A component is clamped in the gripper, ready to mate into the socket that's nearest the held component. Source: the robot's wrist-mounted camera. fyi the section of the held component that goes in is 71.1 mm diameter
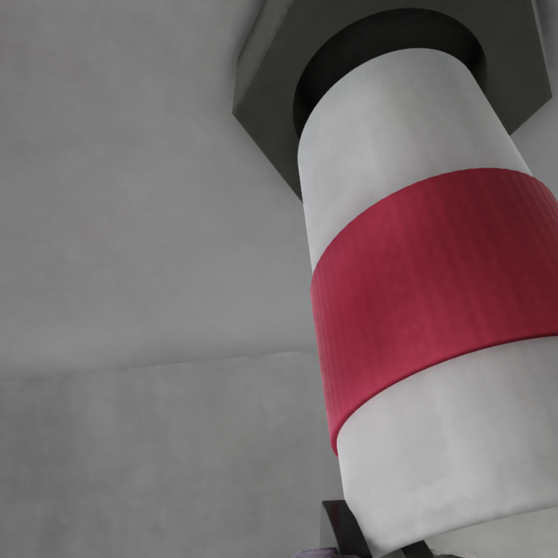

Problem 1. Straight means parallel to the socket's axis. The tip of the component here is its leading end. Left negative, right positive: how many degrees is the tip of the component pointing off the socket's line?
-11.9°
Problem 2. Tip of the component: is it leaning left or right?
Left.
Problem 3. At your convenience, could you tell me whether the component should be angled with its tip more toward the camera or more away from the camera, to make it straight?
Toward
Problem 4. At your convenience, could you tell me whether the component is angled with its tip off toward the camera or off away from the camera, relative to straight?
Away
